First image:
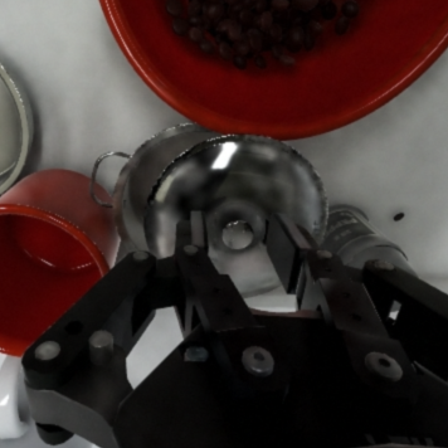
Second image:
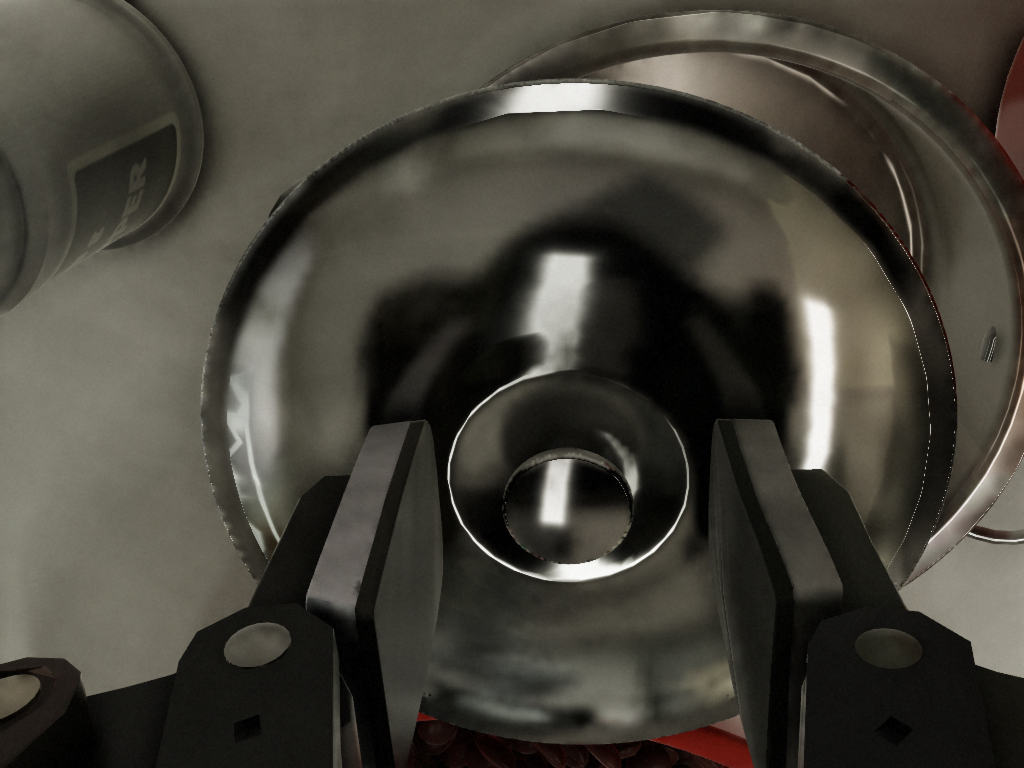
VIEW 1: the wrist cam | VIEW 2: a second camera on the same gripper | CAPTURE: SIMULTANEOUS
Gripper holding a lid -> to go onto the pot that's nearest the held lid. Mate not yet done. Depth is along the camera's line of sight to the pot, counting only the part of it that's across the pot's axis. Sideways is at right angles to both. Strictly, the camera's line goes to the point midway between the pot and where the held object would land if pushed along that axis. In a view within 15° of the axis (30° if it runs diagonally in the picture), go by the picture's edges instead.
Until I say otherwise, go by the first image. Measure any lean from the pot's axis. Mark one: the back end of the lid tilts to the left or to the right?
left
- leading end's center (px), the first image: (234, 225)
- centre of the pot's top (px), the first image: (198, 210)
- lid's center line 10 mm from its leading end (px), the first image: (237, 234)
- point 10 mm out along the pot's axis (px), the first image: (200, 217)
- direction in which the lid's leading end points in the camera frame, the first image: [0.03, -0.41, 0.91]
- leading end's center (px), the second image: (569, 460)
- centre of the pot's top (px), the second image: (689, 376)
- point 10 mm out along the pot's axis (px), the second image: (694, 408)
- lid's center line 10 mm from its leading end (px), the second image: (568, 503)
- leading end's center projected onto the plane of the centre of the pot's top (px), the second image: (575, 384)
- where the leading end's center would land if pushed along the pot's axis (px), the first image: (227, 209)
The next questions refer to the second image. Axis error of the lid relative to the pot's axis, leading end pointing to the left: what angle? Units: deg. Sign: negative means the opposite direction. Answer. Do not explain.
+1
